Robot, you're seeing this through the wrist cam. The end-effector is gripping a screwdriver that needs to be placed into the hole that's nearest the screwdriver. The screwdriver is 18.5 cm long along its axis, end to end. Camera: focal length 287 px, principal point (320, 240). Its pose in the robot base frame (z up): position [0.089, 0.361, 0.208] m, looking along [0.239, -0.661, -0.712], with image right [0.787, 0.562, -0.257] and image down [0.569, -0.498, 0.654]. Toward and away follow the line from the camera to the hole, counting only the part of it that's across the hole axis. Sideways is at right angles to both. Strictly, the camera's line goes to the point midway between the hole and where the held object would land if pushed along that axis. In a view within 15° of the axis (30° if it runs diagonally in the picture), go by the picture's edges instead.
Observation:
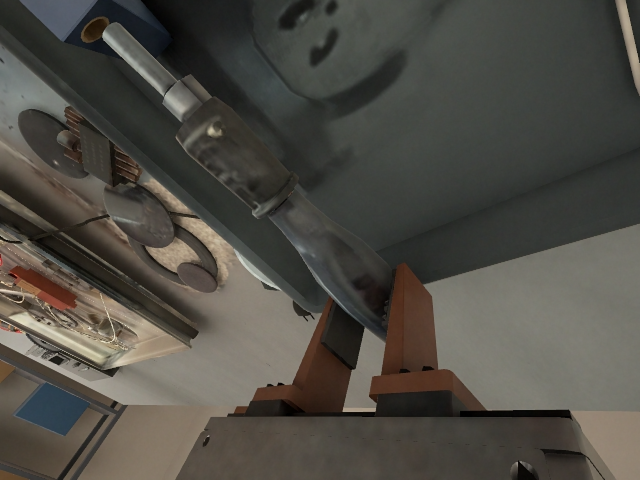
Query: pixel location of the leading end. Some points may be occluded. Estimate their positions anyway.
(110, 30)
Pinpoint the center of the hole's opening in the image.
(95, 29)
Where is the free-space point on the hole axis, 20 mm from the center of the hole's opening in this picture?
(146, 82)
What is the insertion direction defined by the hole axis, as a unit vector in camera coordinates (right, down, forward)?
[-0.63, -0.67, -0.39]
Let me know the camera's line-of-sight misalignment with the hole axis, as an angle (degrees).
66°
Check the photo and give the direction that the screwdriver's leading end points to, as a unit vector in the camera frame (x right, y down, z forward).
[-0.64, -0.66, -0.40]
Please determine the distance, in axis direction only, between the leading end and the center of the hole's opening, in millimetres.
4.3 mm
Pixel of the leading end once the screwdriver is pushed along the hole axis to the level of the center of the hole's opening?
(98, 17)
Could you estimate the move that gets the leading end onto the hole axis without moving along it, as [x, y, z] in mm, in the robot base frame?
[-1.3, -5.1, -0.8]
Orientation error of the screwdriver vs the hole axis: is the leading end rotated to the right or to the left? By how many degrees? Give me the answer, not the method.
Left, 1°
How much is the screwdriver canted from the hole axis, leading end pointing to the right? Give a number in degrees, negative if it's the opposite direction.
-1
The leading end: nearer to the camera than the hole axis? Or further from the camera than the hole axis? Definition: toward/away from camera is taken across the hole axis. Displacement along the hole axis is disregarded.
Nearer
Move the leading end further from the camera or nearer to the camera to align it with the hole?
Further
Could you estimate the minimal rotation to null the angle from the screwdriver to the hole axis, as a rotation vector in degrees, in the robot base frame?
[0, -1, -1]
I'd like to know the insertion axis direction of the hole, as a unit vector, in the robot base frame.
[-0.97, 0.24, 0.00]
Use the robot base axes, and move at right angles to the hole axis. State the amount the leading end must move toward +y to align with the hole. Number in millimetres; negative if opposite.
-5.1
